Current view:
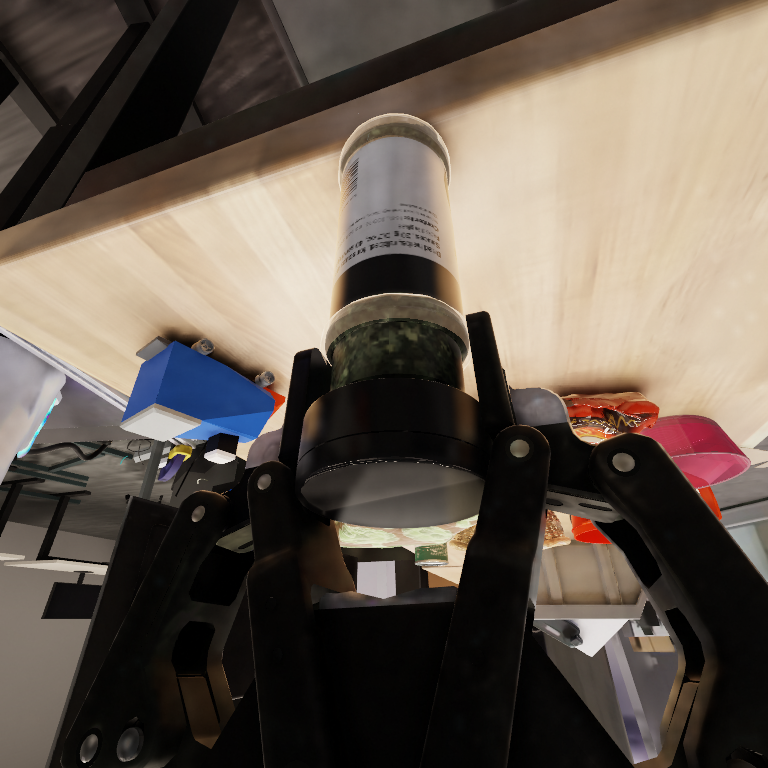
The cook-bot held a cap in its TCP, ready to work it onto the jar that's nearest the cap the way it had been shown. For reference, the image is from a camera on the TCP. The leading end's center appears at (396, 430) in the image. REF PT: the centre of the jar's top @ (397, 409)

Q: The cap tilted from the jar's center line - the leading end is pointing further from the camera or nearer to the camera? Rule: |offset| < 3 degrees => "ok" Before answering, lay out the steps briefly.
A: If it were straight, the cap would be seen about 66° from end-on
It's seen about 62° from end-on
Its back end leans 66 - 62 = 4° nearer to the camera, so its leading end points further from the camera
So: Further
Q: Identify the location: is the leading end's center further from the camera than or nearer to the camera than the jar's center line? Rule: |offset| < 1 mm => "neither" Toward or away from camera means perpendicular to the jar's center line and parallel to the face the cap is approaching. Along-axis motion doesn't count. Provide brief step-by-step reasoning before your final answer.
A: Leading end at (396, 430), jar at (397, 409)
Gap along the axis ≈ 10.7 mm
Pushed straight on, it lands at (395, 395)
Its miss has a component of 13.4 px nearer to the camera
Scale that way ≈ 1.57 px/mm
Offset = 13.4 / 1.57 = 8.5 mm
So: Nearer
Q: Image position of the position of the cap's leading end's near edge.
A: (395, 376)
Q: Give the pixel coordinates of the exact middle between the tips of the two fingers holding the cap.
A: (395, 342)
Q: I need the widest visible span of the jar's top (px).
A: 137
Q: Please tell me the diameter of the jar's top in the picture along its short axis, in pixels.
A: 61
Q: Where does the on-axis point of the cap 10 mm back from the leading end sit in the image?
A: (396, 464)
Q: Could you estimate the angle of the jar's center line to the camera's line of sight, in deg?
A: 63
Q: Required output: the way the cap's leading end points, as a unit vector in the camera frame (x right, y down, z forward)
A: [0.01, -0.82, 0.57]
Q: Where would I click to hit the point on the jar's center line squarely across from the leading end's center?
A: (397, 442)
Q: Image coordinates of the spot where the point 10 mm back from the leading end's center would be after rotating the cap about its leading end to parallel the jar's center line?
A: (396, 465)
